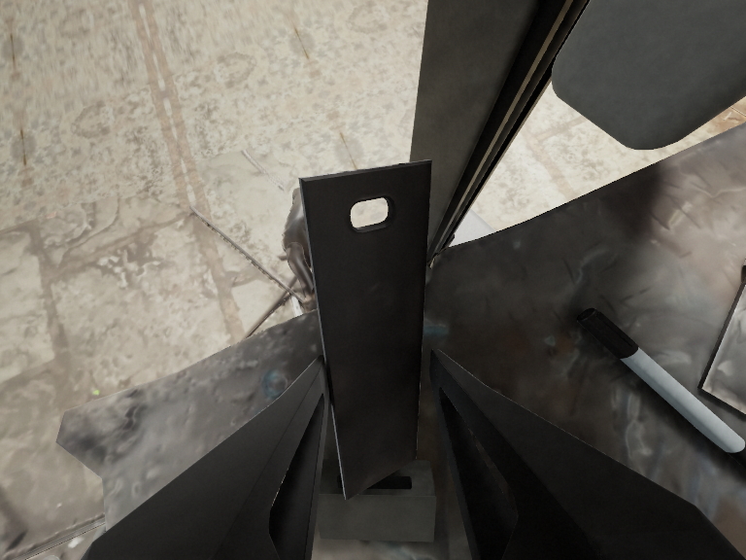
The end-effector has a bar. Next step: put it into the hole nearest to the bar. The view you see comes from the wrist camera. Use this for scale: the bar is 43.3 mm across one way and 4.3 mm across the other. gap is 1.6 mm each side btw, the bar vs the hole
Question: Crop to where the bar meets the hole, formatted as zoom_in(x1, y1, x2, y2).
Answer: zoom_in(180, 150, 590, 560)
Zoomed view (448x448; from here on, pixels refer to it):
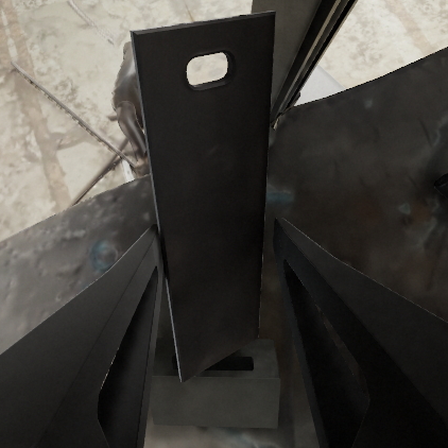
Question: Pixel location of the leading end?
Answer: (221, 355)
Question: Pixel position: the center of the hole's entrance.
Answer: (212, 363)
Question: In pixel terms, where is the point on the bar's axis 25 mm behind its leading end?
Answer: (220, 324)
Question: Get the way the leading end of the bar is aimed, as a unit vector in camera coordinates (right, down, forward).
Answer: [0.03, 0.90, 0.44]
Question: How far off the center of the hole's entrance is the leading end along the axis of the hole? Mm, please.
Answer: 23.4 mm
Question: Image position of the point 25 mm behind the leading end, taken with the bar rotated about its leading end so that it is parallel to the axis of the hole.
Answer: (219, 319)
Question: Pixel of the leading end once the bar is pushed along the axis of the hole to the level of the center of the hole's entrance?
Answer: (222, 386)
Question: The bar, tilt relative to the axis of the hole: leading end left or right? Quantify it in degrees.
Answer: 0°
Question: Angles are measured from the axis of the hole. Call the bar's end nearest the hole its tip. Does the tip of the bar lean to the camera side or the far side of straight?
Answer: It leans to the far side, by 6°.
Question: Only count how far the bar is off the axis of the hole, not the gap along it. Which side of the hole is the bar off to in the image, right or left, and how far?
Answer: Right, 4.9 mm
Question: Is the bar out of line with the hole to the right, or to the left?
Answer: right
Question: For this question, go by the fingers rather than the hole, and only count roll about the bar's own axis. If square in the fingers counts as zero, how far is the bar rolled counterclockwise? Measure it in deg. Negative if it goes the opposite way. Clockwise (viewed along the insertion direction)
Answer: 25
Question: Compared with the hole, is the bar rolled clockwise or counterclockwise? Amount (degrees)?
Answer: 29° counterclockwise
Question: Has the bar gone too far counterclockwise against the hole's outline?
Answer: Yes
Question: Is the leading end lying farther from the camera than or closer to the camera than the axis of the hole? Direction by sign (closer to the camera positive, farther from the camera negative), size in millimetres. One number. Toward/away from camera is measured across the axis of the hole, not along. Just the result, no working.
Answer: 11.8
